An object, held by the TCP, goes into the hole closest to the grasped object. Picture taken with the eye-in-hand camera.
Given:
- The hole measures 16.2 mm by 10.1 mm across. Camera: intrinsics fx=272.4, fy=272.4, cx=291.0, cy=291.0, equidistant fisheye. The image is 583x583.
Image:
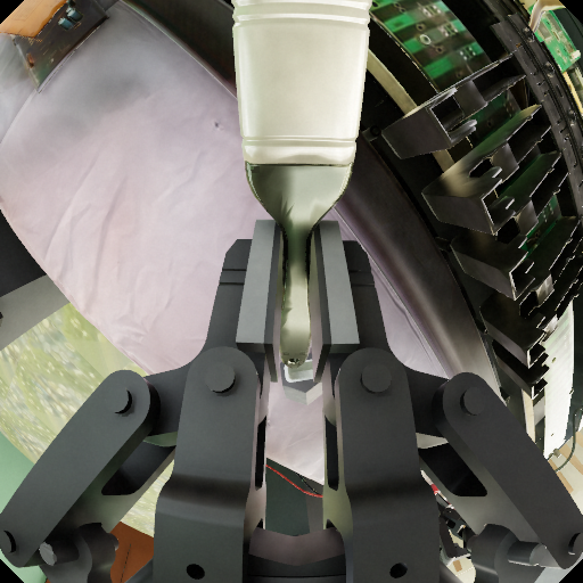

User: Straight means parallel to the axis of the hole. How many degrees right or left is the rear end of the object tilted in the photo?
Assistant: 4° right.

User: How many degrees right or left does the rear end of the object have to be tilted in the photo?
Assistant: 4° left.

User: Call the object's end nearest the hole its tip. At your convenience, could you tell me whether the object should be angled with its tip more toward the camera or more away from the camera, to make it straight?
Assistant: Toward

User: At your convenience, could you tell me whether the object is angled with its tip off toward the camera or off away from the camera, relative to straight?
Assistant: Away

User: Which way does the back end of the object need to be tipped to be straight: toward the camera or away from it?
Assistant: The back end needs to be tipped away from the camera.

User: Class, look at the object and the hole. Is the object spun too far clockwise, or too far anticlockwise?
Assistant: clockwise

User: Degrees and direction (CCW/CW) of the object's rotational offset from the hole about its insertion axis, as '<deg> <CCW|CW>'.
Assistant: 7 CW

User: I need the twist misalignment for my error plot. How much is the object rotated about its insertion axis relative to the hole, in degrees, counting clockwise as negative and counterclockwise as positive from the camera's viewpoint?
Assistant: -7°

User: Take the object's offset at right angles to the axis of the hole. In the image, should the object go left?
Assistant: No

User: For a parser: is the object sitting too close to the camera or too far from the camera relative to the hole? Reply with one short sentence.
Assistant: It is too close to the camera.

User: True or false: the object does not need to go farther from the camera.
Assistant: False

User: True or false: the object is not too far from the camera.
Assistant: True
